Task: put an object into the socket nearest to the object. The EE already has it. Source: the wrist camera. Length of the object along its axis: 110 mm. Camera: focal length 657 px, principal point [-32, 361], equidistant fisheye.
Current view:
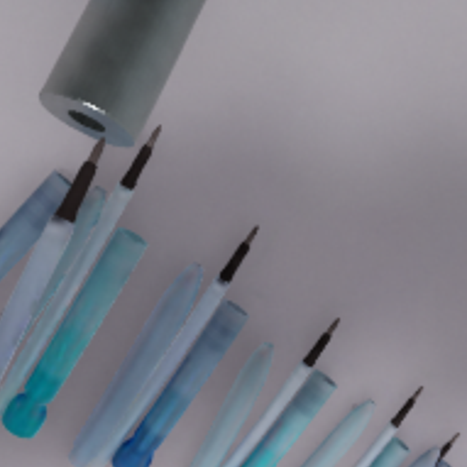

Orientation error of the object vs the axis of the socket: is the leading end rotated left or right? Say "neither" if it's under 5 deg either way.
neither
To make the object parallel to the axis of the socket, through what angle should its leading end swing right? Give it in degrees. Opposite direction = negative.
1
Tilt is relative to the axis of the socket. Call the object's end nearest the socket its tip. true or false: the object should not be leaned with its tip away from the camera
true
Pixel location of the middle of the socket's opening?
[86, 121]
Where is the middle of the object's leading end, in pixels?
[104, 137]
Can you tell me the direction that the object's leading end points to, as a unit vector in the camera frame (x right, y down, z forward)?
[0.44, -0.90, 0.00]
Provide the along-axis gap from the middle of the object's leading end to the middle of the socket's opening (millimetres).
1.7 mm
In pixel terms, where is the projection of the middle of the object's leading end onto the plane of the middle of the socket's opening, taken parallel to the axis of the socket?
[107, 130]
